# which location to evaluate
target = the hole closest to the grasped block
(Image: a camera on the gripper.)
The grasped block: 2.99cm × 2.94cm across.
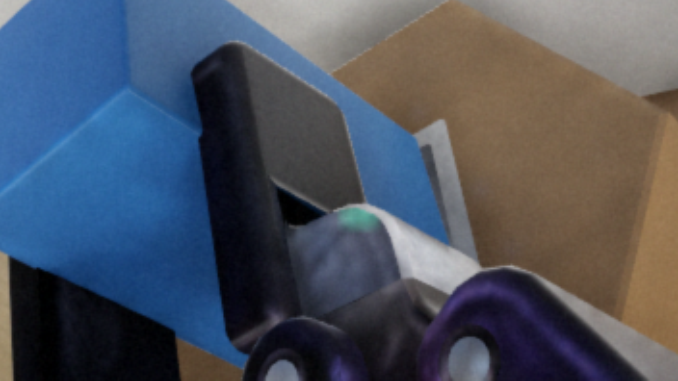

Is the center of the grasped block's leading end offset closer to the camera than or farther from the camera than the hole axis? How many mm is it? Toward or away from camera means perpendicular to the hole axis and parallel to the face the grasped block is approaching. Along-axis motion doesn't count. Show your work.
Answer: Leading end at (361, 265), hole at (361, 268)
Gap along the axis ≈ 4.4 mm
Pushed straight in, it lands at (379, 278)
Its miss has a component of 20.0 px closer to the camera
Scale that way ≈ 4.8 px/mm
Offset = 20.0 / 4.8 = 4.2 mm
Answer: closer, 4.2 mm
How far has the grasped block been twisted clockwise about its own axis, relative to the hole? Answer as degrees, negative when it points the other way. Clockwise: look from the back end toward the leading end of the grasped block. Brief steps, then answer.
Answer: Across its leading end, its midline runs from (287, 313) to (441, 213)
Matched to the hole, that would run from (286, 308) to (443, 219)
So it's rolled about 4° counterclockwise
Answer: -4
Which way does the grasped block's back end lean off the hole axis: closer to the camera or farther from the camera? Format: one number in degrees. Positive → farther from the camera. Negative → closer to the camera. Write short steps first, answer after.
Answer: If it were straight, the grasped block would be seen about 46° from end-on
It's seen about 47° from end-on
Its back end leans 47 - 46 = 1° farther from the camera, so its leading end points closer to the camera
Answer: 1
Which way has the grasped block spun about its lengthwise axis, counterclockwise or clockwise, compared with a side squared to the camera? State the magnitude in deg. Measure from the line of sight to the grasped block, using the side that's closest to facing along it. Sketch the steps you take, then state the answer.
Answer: Across its leading end, its midline runs from (287, 313) to (441, 213)
Square to the camera, that would run from (309, 353) to (412, 178)
So it's rolled about 35° clockwise
Answer: clockwise, 35 deg
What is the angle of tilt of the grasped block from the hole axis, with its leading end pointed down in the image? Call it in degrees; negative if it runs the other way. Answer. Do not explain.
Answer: -3
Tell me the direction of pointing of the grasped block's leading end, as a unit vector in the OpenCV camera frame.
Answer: [0.70, 0.46, 0.55]
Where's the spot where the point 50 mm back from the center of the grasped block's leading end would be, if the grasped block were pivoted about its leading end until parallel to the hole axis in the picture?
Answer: (115, 89)
